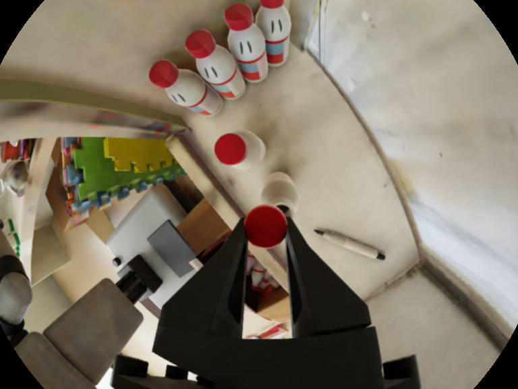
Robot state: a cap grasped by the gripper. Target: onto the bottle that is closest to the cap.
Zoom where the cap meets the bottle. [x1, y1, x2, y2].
[210, 180, 310, 280]
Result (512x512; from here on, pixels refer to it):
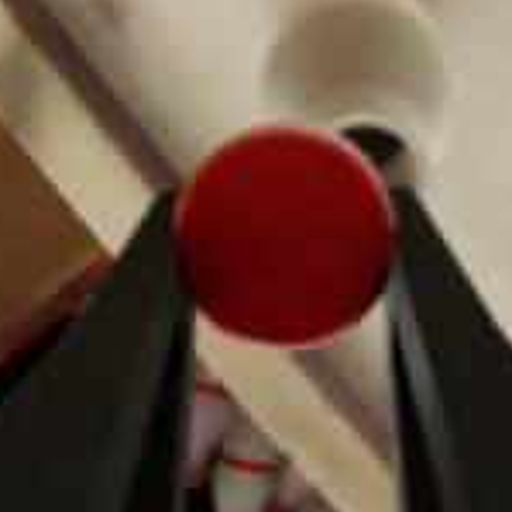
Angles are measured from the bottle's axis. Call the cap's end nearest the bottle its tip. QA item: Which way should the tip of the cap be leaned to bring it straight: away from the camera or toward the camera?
The tip should be leaned 13° toward the camera.
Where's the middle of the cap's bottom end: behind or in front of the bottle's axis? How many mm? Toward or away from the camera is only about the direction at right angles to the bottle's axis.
5 mm in front
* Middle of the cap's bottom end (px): [286, 224]
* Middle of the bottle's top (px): [364, 179]
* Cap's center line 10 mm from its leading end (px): [284, 237]
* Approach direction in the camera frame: [0.08, -0.21, 0.97]
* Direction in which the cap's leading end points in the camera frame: [0.05, 0.01, 1.00]
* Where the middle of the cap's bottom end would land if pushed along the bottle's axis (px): [297, 147]
